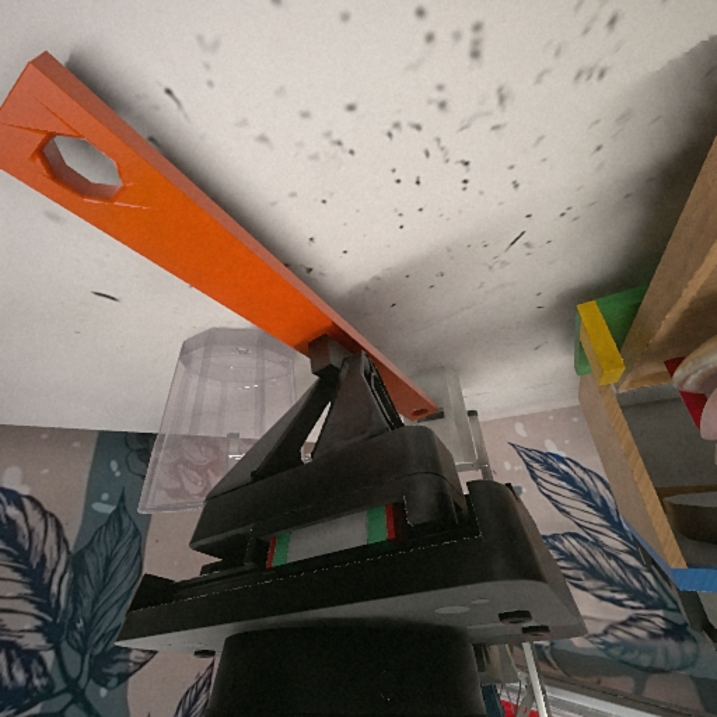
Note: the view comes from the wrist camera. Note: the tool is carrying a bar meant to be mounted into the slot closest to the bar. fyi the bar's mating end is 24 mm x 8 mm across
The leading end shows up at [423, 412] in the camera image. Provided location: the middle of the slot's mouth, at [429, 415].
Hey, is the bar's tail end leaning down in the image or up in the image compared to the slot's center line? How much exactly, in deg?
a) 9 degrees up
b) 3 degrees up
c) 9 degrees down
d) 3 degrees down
a
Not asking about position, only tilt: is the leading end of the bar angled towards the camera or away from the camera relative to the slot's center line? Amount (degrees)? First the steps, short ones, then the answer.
Leading end at [423, 412]
50 mm back along its center line: [399, 394]
If it were straight, that would be at [390, 403]
The difference has a component of 6.3 px towards the camera
At about 1.21 px/mm, that's 6.3 / 1.21 = 5.2 mm
Its tail end leans asin(5.2 / 50) = 6° that way, so its leading end points away from the camera
Final answer: Away, 6 degrees
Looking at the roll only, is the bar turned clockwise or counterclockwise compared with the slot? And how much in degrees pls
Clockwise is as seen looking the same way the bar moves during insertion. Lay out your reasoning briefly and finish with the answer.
Across its leading end, its midline runs from [410, 417] to [437, 406]
Matched to the slot, that would run from [410, 414] to [437, 409]
So it's rolled about 12° counterclockwise
Final answer: Counterclockwise, 12 degrees
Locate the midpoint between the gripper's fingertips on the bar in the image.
[351, 368]
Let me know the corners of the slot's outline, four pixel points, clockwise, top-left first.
[415, 412], [442, 406], [444, 417], [417, 423]
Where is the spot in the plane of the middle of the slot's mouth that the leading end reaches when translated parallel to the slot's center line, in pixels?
[429, 413]
